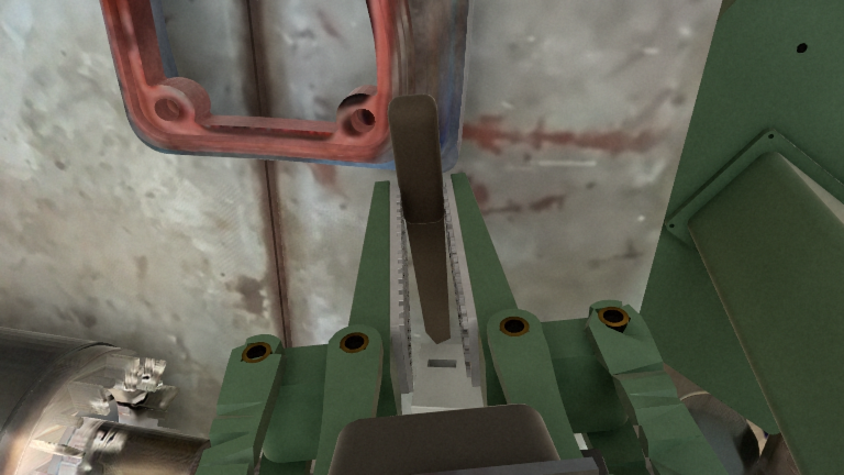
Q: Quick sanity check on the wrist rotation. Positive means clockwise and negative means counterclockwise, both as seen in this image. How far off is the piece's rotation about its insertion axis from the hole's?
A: -9°
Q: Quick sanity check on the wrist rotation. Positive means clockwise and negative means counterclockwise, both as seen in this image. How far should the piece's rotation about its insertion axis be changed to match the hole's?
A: 9°
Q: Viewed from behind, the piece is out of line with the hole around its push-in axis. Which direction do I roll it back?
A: Clockwise
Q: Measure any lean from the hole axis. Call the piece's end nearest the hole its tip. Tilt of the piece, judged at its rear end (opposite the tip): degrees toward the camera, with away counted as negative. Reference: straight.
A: 5°
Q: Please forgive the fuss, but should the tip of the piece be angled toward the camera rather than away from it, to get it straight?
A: Yes
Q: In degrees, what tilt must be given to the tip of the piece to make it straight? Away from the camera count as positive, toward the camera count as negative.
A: -5°
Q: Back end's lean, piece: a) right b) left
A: a
